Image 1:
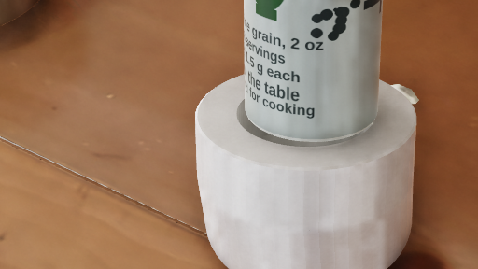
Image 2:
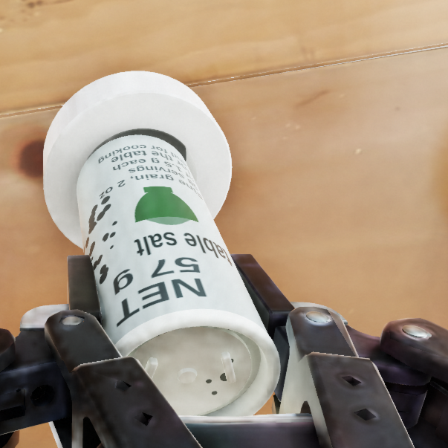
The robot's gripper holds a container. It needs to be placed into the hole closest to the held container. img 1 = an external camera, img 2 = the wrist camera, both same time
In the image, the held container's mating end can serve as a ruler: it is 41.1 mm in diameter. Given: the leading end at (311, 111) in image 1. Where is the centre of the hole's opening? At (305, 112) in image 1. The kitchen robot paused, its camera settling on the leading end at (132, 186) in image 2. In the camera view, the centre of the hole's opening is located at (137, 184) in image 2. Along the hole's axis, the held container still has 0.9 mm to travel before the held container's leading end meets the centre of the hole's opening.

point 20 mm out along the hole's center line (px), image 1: (306, 54)
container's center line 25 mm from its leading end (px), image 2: (142, 223)
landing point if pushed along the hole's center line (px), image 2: (132, 185)
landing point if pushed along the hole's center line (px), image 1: (311, 114)
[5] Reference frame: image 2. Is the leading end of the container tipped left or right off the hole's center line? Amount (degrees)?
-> 0 deg
